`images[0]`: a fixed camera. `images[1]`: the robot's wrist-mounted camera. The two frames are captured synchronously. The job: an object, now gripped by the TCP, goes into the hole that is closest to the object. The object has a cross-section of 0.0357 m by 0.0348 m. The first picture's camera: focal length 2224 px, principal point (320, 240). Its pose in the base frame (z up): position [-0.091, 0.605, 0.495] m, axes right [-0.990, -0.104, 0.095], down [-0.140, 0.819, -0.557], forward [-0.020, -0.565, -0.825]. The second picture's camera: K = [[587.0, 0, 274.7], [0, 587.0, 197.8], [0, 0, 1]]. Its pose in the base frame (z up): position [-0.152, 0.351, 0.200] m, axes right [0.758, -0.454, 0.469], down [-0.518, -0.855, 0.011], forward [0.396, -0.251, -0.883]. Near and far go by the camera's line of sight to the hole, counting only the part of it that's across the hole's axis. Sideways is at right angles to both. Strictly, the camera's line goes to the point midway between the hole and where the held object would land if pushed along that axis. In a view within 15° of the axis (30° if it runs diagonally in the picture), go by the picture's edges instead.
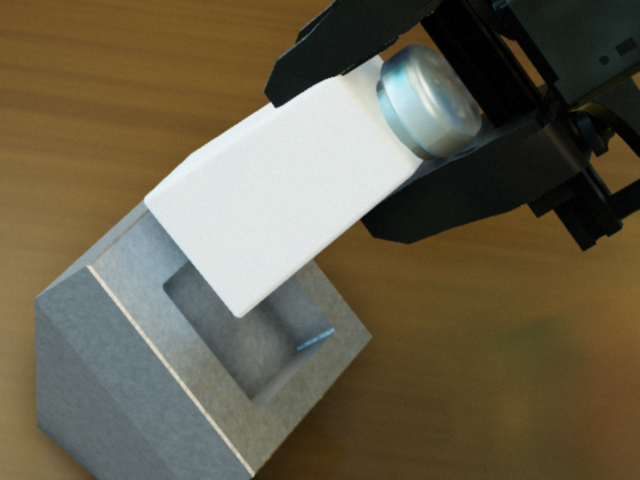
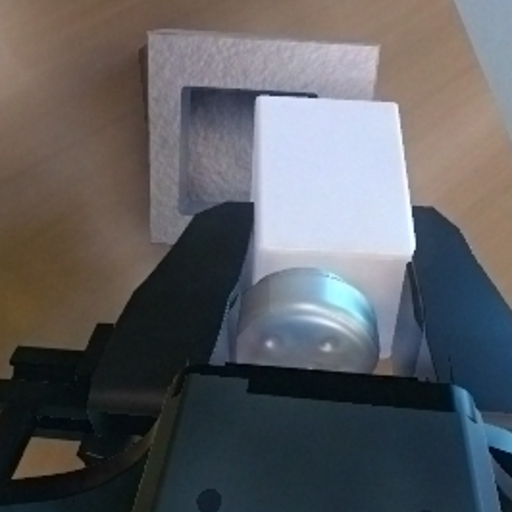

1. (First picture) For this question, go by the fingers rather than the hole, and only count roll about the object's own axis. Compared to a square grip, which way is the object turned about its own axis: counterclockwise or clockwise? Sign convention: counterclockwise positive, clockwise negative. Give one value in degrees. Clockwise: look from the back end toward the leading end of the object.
-2

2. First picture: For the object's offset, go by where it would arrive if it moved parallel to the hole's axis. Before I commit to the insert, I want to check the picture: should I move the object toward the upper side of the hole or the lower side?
Move it toward the lower side in the picture.

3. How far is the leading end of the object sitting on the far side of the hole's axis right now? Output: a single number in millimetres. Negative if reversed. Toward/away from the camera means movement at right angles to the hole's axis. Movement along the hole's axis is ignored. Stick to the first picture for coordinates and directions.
-6.5

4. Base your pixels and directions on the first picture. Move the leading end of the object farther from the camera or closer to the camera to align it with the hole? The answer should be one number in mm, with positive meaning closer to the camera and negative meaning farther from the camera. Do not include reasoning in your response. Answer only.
-6.5

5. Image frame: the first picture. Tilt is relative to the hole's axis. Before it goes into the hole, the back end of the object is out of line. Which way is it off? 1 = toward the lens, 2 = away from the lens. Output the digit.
2

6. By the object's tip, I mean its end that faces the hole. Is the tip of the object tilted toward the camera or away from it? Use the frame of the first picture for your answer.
toward

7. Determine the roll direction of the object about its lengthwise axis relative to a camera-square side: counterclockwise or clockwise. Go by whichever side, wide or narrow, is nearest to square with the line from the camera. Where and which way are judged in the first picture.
Counterclockwise
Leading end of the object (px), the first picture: (212, 236)
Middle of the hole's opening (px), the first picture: (250, 309)
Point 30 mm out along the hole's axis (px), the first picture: (333, 262)
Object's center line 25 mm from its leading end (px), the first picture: (292, 178)
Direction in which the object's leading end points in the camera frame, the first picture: [-0.75, 0.52, 0.41]
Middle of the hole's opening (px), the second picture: (245, 156)
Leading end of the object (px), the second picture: (319, 157)
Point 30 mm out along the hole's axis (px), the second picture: (232, 187)
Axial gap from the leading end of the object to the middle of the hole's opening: 7.7 mm
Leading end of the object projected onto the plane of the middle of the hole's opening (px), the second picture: (318, 150)
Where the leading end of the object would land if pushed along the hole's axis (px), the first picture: (192, 248)

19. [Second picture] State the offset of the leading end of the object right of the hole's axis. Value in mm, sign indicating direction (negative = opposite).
20.3

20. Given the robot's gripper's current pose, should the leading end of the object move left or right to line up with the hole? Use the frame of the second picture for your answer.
Left
